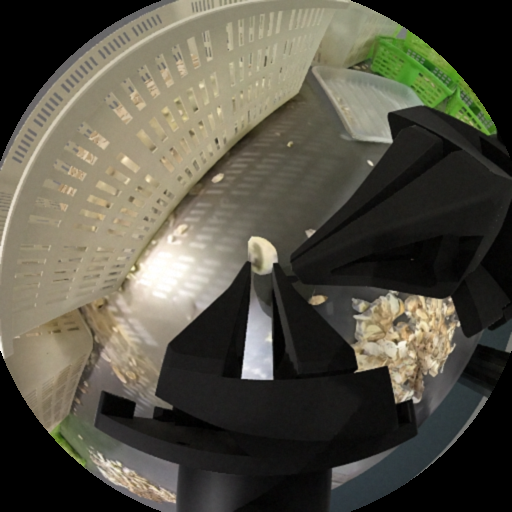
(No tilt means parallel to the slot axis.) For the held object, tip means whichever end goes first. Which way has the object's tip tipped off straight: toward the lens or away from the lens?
Toward the lens, by 11°.
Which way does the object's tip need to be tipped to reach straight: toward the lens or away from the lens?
Away from the lens, by 11°.
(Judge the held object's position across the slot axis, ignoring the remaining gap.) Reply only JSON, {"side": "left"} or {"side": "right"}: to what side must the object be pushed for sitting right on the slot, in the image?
{"side": "right"}
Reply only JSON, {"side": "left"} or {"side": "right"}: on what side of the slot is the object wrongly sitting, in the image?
{"side": "left"}
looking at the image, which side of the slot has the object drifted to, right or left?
left
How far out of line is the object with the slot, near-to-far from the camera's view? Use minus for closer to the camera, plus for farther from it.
-6.1 mm
